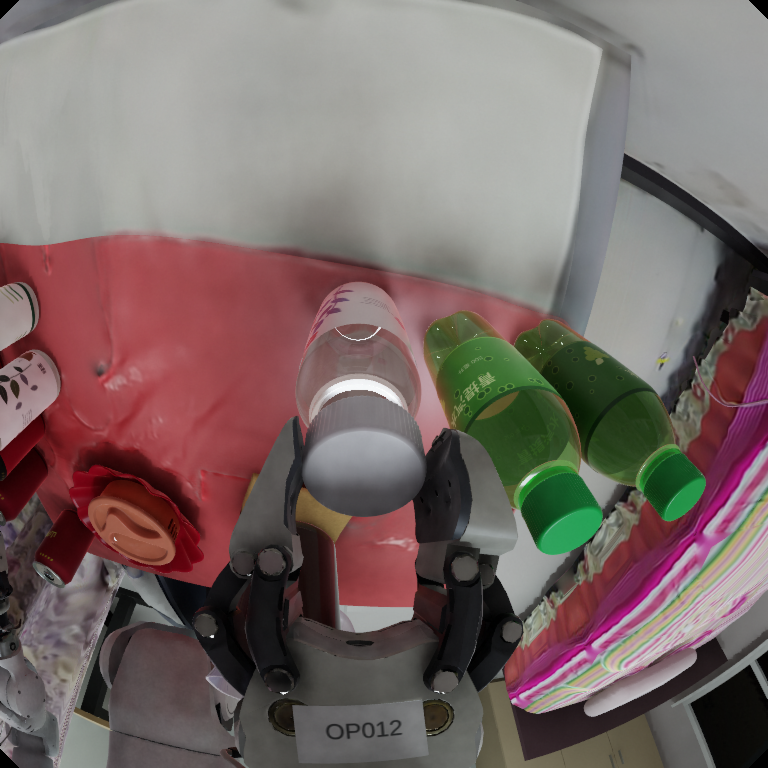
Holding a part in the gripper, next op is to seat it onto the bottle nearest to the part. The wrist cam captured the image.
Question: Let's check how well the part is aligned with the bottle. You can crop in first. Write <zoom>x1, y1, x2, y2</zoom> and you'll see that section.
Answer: <zoom>280, 330, 500, 550</zoom>
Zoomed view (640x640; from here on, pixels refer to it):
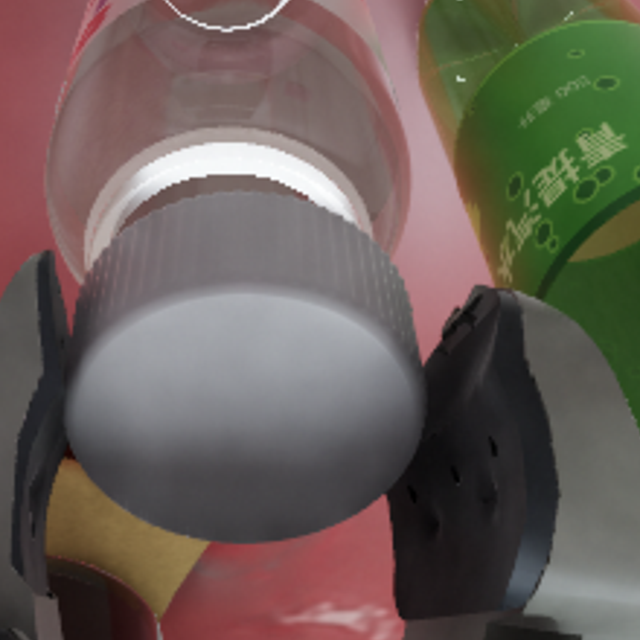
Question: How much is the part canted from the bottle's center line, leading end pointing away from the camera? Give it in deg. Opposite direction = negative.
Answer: -1
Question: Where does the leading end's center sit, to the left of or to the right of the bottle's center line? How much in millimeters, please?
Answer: 2 mm right
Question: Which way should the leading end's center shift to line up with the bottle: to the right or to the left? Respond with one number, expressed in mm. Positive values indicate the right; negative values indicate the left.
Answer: -2
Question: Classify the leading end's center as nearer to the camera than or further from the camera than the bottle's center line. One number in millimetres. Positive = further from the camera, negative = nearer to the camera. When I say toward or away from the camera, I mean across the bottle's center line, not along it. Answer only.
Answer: -7
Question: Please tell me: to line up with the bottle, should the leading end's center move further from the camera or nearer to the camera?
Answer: Further
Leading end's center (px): (243, 334)
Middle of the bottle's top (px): (229, 282)
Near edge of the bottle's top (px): (226, 154)
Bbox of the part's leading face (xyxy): [75, 188, 412, 454]
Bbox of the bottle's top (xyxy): [86, 154, 372, 392]
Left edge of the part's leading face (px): (75, 334)
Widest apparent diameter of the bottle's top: 286 px
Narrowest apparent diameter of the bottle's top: 237 px
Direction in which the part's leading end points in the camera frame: [-0.05, -0.48, 0.87]
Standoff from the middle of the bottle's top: 22 mm
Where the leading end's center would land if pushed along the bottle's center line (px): (240, 242)
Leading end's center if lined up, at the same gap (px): (230, 377)
